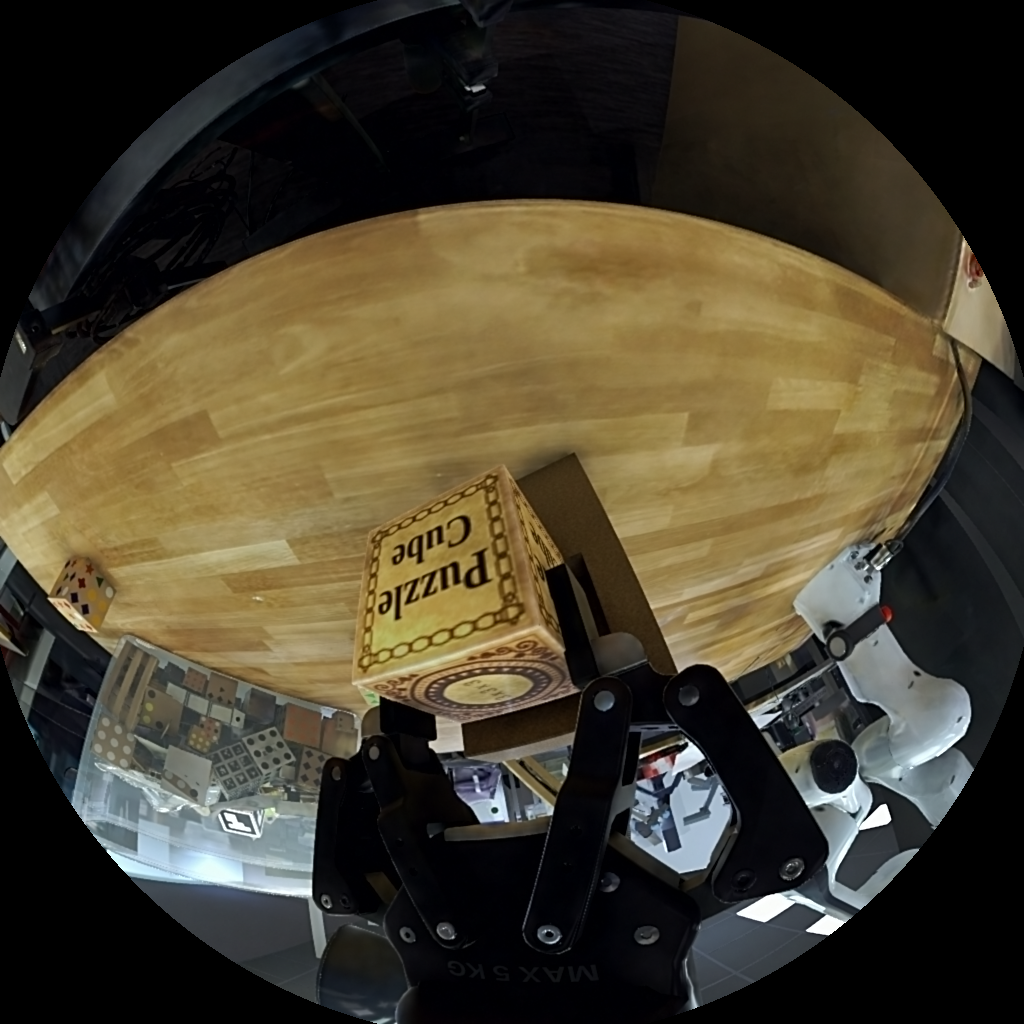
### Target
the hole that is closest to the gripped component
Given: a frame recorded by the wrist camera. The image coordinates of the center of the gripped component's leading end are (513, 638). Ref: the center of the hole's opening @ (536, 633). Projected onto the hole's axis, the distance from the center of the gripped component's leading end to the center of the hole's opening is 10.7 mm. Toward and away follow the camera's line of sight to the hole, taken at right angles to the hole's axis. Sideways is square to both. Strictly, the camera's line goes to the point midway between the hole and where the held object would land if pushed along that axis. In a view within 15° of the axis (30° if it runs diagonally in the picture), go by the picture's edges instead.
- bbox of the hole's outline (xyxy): [470, 551, 625, 719]
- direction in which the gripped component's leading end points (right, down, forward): [0.43, 0.61, 0.67]
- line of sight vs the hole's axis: 32.1°
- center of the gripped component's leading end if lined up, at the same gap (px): (526, 623)
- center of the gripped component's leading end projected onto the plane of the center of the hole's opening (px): (524, 647)
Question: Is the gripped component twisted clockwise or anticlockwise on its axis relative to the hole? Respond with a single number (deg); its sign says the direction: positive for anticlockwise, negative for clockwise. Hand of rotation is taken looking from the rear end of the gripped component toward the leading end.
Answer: -0.7
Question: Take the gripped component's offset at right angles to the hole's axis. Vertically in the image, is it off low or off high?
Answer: Low
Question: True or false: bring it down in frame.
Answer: False
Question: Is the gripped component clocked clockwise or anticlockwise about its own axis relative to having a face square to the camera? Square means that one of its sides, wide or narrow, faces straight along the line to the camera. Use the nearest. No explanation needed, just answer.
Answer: clockwise
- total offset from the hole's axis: 0.78 cm
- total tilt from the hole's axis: 0.9°
